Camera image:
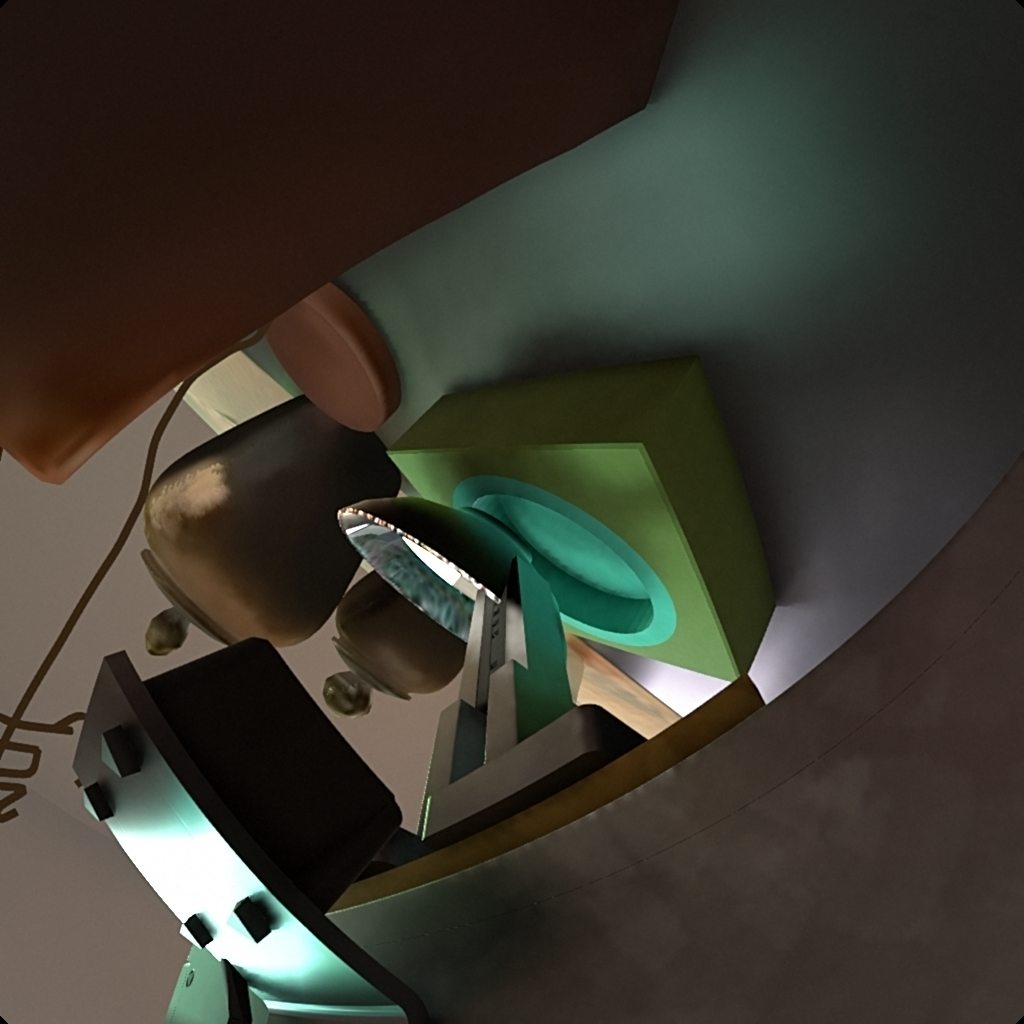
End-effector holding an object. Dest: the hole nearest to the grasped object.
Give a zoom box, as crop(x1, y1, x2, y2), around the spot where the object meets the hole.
crop(310, 310, 770, 770)
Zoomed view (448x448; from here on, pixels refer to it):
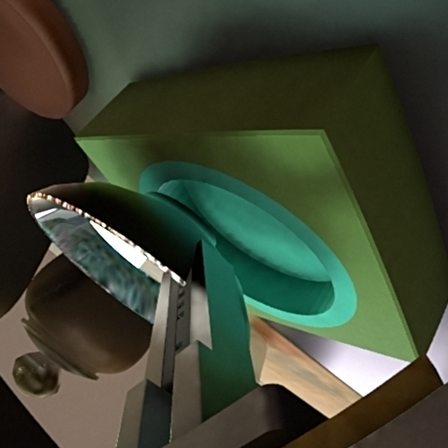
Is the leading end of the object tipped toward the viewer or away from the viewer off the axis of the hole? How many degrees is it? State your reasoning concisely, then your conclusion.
If it were straight, the object would be seen about 69° from end-on
It's seen about 70° from end-on
Its tail end leans 70 - 69 = 1° away from the viewer, so its leading end points toward the viewer
Final answer: 1° toward
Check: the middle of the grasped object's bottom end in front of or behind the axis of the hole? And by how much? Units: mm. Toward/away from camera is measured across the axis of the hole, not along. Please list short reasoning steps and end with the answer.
Leading end at [179, 220], hole at [240, 254]
Gap along the axis ≈ 5.9 mm
Pushed straight in, it lands at [189, 207]
Its miss has a component of 7.0 px toward the viewer
Scale that way ≈ 1.13 px/mm
Offset = 7.0 / 1.13 = 6.2 mm
Final answer: 6.2 mm in front
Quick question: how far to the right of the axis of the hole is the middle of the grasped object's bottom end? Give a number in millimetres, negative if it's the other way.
-23.6
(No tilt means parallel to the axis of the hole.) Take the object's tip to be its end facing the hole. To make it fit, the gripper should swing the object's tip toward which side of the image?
Right
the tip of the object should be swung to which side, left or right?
right
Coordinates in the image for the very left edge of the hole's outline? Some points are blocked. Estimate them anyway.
[157, 192]
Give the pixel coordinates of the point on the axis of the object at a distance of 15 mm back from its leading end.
[153, 255]
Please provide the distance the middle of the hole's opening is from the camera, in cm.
16.8 cm
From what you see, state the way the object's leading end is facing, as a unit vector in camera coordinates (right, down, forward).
[0.54, -0.74, 0.40]
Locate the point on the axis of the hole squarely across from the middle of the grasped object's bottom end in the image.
[231, 267]
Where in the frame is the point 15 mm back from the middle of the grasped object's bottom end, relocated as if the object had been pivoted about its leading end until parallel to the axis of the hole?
[152, 254]
